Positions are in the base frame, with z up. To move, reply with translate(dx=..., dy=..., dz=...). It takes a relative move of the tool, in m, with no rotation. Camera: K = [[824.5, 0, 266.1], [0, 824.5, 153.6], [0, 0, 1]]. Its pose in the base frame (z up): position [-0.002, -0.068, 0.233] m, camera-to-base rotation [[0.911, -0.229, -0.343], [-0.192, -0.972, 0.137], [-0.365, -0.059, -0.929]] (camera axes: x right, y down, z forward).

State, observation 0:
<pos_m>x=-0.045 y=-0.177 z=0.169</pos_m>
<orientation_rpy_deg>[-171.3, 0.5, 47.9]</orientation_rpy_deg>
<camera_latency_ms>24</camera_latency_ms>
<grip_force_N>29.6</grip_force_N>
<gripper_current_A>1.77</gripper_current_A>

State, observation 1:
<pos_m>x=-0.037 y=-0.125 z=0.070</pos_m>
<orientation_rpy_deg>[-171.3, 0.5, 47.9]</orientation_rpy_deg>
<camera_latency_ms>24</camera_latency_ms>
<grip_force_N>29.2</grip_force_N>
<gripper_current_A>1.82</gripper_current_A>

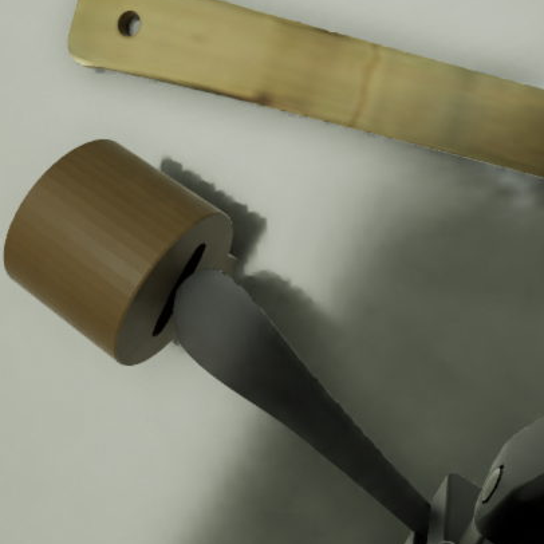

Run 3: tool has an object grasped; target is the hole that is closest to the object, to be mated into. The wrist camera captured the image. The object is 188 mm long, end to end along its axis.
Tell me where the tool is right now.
x=-0.037 y=-0.125 z=0.070
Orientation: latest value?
[-171.3, 0.5, 47.9]
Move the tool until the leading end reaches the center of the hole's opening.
translate(dx=-0.001, dy=0.000, dz=0.000)
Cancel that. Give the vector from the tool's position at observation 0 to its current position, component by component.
x=0.008 y=0.052 z=-0.099
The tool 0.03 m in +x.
translate(dx=0.030, dy=0.000, dz=0.000)
